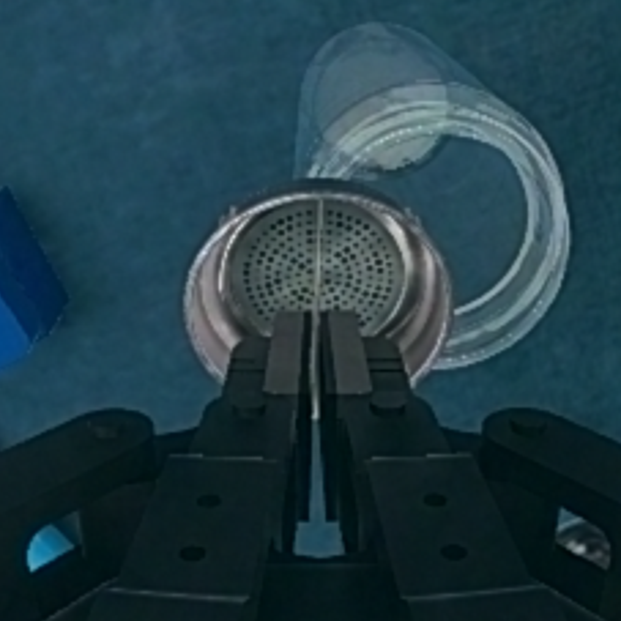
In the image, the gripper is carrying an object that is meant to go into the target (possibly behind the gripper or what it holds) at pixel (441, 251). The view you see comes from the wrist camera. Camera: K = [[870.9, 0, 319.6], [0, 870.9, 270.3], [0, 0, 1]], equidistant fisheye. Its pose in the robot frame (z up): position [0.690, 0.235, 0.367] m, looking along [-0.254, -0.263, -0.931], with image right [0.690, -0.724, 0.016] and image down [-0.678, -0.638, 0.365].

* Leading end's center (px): (318, 276)
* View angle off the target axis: 22°
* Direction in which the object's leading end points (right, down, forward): [-0.02, -0.50, 0.87]
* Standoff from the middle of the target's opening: 1.2 cm
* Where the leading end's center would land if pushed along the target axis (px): (317, 255)

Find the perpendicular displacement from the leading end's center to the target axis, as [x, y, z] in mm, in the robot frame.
[19.3, -19.2, 0.0]

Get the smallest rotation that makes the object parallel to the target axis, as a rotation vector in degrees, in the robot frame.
[-6, 6, 0]

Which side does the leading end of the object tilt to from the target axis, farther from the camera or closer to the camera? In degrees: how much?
Closer, 8°

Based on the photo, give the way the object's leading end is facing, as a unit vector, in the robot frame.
[0.10, 0.10, -0.99]

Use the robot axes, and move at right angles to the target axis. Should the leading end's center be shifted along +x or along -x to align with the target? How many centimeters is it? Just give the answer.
+x, 1.9 cm

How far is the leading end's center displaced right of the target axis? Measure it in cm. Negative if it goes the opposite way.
-2.7

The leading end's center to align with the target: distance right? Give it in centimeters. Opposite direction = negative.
+2.7
